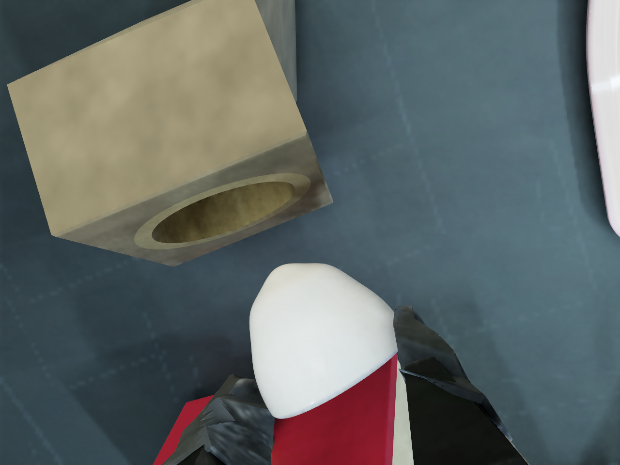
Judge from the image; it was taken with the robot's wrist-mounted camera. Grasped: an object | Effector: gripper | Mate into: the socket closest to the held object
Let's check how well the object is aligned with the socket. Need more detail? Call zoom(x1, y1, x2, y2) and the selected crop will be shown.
zoom(40, 115, 390, 465)
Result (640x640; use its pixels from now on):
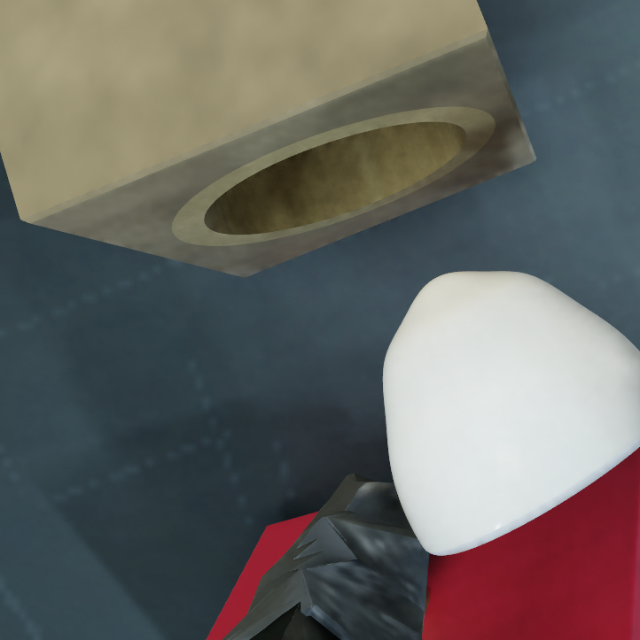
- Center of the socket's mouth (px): (338, 181)
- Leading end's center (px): (433, 278)
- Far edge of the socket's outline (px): (352, 210)
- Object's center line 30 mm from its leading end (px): (546, 467)
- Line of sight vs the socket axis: 75 degrees
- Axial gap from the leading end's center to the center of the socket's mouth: 19.3 mm
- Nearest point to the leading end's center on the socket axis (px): (383, 304)
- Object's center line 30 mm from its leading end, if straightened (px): (511, 487)
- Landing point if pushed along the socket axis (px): (387, 152)
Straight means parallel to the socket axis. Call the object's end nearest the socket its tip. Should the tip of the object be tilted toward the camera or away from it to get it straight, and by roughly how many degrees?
Away from the camera, 5°
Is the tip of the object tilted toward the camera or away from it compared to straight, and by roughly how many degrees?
Toward the camera, 5°
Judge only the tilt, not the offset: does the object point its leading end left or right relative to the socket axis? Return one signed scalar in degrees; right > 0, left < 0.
-10
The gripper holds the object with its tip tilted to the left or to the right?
The tip is tilted to the left.
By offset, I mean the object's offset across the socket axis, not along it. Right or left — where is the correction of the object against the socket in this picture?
Left
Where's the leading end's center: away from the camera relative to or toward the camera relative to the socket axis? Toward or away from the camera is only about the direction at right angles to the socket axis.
Toward
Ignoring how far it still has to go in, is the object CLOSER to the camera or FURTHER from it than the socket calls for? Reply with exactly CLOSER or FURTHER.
CLOSER
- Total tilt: 12 degrees
